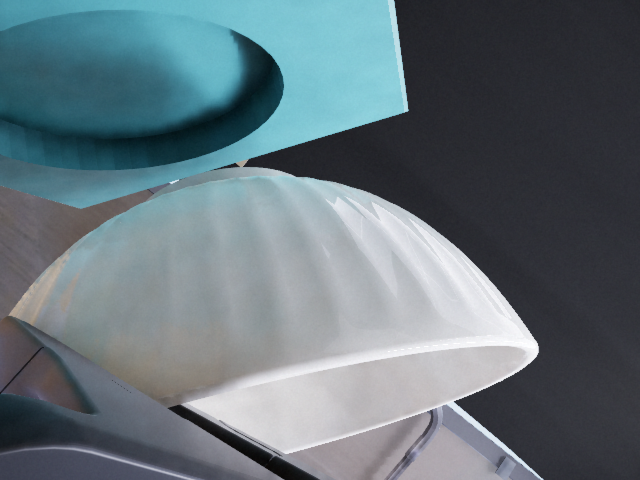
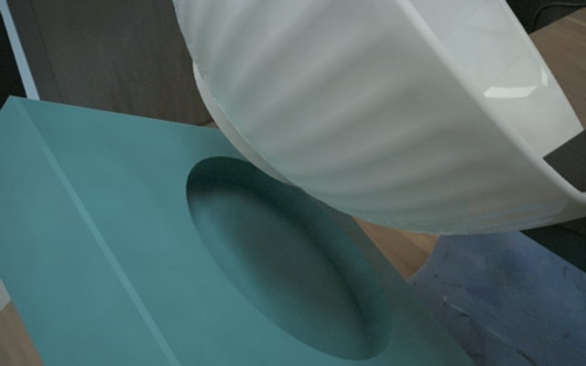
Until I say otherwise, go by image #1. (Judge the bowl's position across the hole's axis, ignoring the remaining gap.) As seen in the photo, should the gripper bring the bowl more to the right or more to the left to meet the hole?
It should bring it more to the left.
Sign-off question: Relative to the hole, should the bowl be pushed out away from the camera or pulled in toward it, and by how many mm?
In toward the camera, 29.8 mm
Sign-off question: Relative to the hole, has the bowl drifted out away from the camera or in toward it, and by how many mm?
Out away from the camera, 29.8 mm
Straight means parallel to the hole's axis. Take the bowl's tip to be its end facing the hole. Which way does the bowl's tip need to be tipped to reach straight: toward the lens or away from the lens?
Toward the lens, by 14.9°.
